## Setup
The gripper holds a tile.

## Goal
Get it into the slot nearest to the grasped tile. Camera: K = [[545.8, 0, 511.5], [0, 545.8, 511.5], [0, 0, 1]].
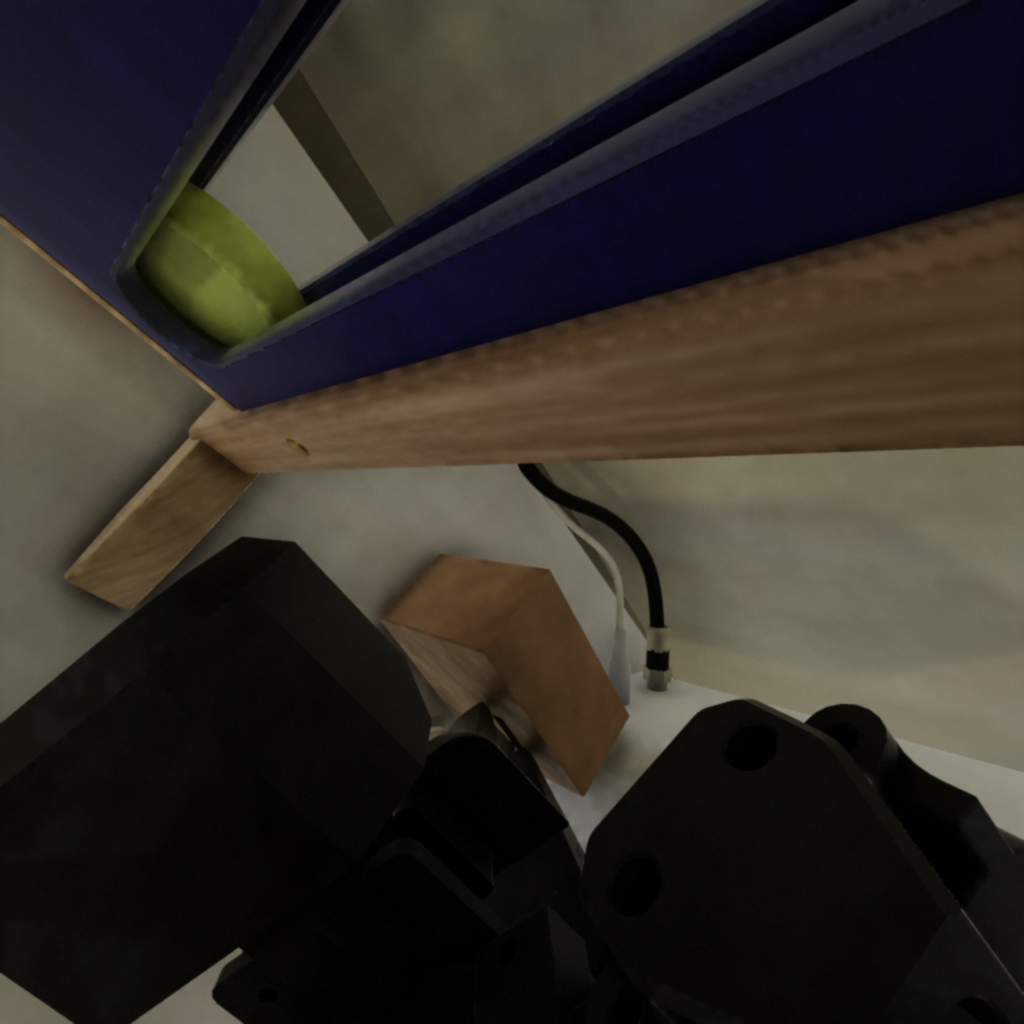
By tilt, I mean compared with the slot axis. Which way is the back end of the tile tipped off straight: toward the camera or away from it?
The back end is tipped away from the camera.

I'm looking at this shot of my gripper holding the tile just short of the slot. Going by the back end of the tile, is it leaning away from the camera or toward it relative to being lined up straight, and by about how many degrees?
Away from the camera, 3°

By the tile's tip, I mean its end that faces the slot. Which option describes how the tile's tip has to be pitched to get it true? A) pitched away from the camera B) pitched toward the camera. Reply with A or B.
A

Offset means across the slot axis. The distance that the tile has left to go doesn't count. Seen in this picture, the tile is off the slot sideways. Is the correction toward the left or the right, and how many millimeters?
Toward the right, 5.0 mm
